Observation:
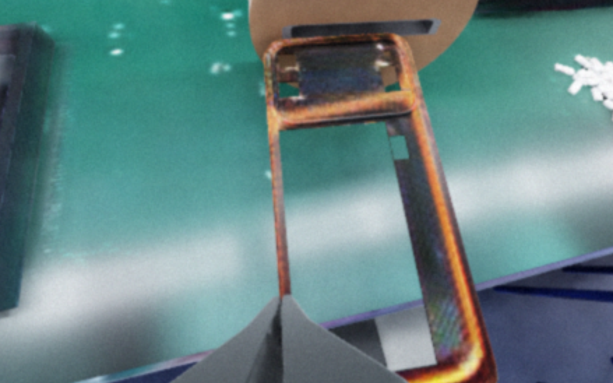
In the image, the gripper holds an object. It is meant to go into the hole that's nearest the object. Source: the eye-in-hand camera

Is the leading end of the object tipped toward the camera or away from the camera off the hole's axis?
toward
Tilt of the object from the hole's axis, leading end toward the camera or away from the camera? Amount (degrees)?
toward, 5 degrees
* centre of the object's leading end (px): (335, 40)
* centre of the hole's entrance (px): (363, 30)
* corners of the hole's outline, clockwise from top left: (290, 26), (435, 19), (427, 33), (291, 40)
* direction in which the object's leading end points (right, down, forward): [-0.12, -0.93, 0.34]
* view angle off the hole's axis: 46 degrees
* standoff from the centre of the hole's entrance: 4.4 mm
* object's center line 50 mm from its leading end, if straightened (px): (350, 117)
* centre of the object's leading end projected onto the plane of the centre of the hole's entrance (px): (333, 34)
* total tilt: 6 degrees
